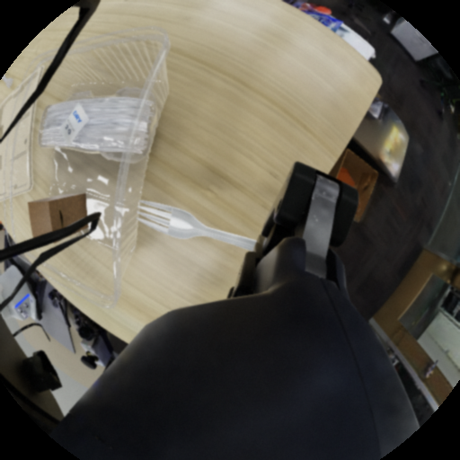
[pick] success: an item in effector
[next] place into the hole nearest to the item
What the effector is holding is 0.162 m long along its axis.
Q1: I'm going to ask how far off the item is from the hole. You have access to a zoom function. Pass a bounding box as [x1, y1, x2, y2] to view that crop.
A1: [10, 70, 260, 320]
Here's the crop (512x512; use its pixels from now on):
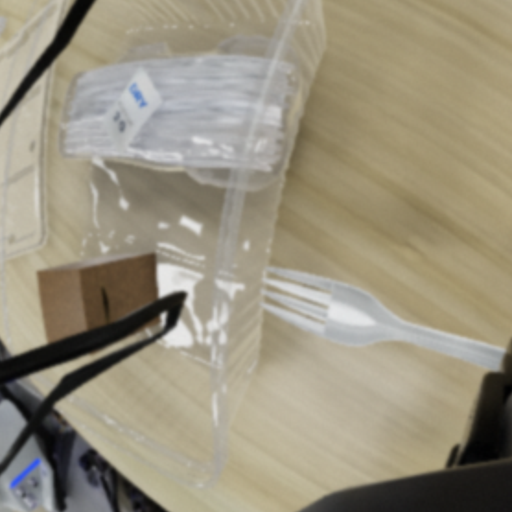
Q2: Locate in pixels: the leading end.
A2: [261, 285]
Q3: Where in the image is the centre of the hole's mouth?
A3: [106, 307]
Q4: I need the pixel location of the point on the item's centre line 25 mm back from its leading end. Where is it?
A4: [307, 300]
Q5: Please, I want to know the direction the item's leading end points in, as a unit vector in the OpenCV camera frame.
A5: [-0.95, -0.31, 0.00]
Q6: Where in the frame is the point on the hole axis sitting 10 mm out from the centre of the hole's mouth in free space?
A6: [115, 307]
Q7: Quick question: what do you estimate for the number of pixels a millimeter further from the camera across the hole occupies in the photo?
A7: 1.1
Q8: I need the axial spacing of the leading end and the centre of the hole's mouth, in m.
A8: 0.1238
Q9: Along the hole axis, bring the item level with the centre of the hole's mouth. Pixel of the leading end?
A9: [96, 283]
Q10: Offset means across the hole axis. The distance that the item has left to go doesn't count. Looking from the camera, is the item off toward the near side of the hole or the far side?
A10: Near side
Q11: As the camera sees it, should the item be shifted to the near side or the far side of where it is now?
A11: the far side
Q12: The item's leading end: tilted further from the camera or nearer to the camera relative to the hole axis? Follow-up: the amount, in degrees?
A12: 1.7 degrees further
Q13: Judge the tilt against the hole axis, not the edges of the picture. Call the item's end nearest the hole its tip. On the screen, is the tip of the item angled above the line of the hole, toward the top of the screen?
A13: Yes
